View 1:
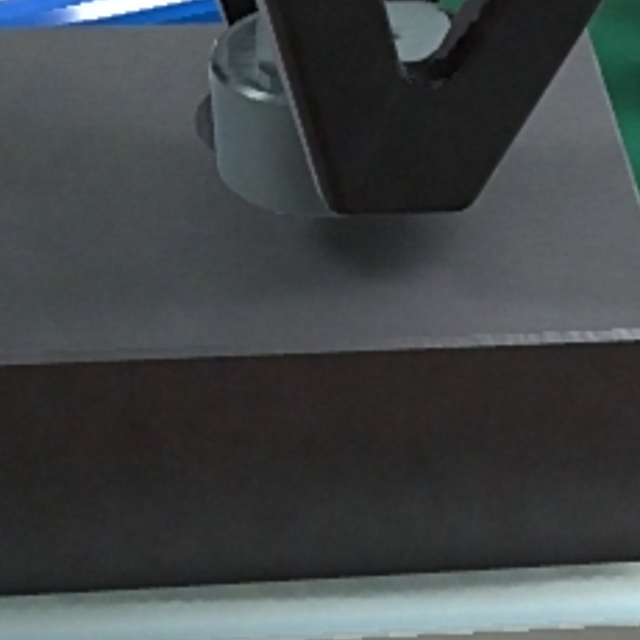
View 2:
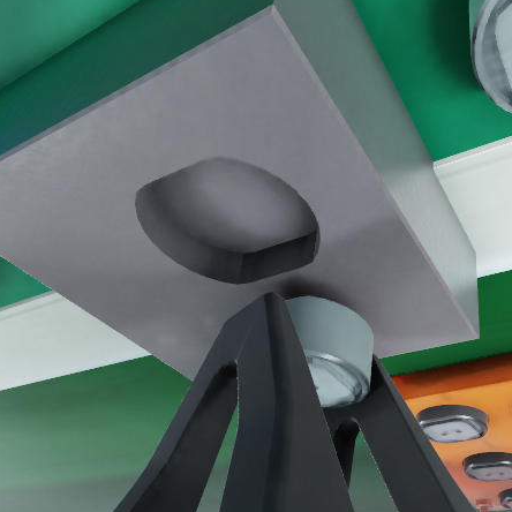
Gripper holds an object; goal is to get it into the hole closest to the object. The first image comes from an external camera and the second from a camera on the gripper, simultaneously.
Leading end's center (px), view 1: [361, 167]
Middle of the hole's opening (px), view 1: [345, 116]
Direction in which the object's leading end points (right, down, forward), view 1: [-0.03, 0.86, 0.51]
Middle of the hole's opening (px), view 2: [229, 229]
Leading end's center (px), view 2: [307, 330]
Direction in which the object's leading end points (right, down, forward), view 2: [0.09, -0.87, 0.48]
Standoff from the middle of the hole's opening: 6.0 mm
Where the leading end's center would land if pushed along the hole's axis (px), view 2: [310, 306]
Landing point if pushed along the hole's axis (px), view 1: [362, 221]

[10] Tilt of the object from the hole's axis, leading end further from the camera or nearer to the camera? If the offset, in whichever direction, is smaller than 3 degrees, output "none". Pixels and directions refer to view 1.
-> none

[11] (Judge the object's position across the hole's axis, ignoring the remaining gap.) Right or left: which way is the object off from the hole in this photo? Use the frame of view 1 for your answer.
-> It's off to the right.

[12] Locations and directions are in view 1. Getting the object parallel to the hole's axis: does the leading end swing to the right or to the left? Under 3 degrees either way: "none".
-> none

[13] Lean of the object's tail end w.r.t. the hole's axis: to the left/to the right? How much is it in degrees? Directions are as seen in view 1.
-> Left, 1.1 degrees

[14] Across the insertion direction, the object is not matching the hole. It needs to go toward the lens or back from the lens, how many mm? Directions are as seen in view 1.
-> Back from the lens, 26.4 mm.
